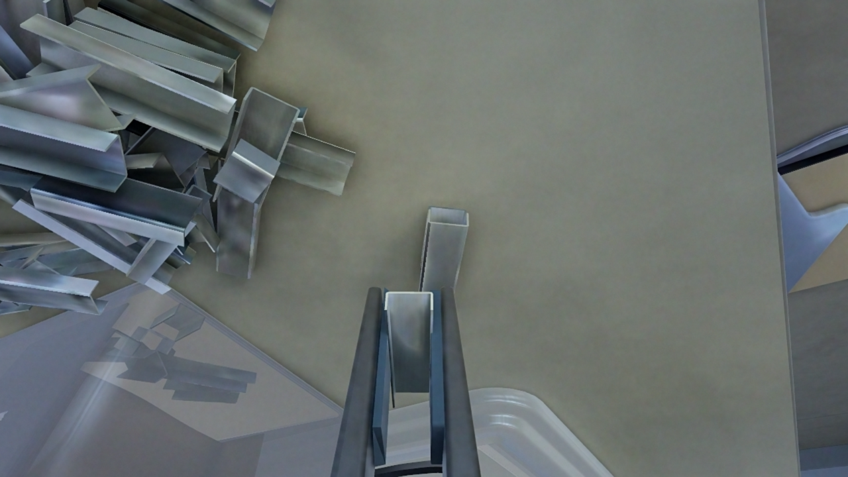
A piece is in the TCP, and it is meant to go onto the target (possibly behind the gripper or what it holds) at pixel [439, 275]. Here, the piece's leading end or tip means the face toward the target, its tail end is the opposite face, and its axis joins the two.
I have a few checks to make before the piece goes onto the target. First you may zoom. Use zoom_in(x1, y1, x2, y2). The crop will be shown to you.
zoom_in(320, 150, 590, 420)
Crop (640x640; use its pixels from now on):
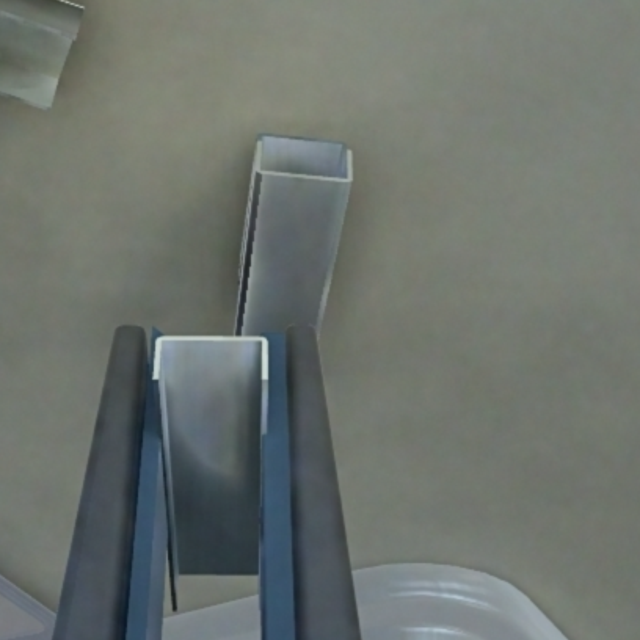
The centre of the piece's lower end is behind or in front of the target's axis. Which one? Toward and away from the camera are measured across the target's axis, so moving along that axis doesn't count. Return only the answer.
behind
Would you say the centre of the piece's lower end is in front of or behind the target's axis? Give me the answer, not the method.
behind
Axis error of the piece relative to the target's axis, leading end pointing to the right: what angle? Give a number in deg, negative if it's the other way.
-3
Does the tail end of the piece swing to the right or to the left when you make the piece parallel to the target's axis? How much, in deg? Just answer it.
left, 3°
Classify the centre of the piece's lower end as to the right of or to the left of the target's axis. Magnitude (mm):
left, 7.7 mm
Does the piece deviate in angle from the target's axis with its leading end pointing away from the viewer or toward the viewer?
away
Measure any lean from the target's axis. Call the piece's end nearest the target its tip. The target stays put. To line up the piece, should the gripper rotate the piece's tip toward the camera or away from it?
Rotate the tip 4° toward the camera.
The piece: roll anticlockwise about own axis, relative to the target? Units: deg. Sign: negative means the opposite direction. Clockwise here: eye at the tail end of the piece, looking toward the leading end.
5
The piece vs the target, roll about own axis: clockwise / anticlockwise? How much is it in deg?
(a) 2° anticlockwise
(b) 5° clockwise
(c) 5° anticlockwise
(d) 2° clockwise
c
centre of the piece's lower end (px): x=215, y=467
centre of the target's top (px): x=283, y=297
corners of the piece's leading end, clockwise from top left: x=156, y=336, x=267, y=336, x=262, y=571, x=174, y=571
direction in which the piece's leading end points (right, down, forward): [0.00, -0.67, 0.74]
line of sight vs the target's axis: 50°
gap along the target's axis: 27.7 mm
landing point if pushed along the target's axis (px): x=229, y=301
